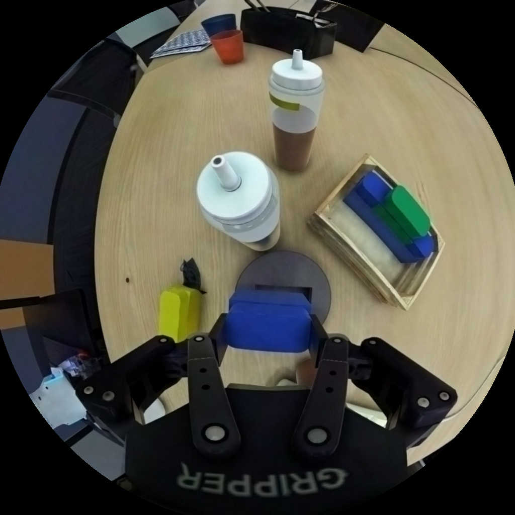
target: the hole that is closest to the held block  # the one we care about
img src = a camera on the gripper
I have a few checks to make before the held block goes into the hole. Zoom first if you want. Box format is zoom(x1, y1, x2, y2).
zoom(210, 230, 360, 380)
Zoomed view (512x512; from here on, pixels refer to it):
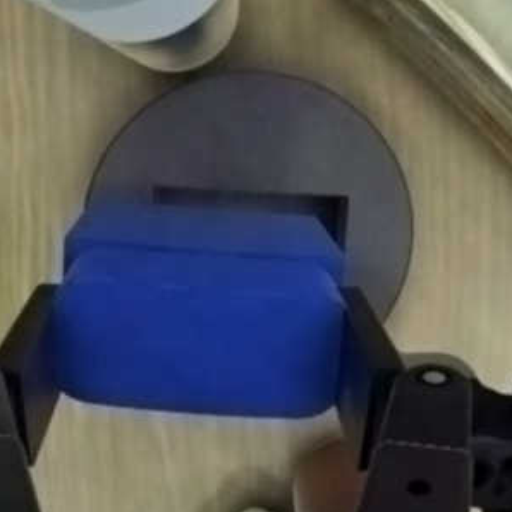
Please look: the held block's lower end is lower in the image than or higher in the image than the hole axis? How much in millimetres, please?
Lower, 0.2 mm
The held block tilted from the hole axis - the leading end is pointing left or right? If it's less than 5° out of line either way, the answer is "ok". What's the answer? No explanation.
ok
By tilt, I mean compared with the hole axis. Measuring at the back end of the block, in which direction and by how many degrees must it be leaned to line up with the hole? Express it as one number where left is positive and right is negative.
+4°
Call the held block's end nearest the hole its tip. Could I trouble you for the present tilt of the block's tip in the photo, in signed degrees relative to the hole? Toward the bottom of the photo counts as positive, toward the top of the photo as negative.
-5°
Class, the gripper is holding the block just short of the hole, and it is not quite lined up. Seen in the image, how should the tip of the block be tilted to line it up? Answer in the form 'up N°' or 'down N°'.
down 5°
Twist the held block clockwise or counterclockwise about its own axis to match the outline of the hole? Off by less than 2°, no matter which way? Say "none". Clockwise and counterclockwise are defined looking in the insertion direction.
none
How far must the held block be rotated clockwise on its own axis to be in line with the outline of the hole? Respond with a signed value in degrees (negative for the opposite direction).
-1
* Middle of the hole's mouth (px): (248, 239)
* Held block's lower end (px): (199, 261)
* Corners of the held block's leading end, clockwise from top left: (91, 198), (316, 216), (302, 317), (86, 300)
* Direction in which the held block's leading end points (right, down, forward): [0.06, -0.06, 1.00]
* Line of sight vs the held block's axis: 18°
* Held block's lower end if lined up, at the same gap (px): (250, 261)
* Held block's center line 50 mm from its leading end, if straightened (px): (185, 315)
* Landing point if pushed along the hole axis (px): (205, 240)
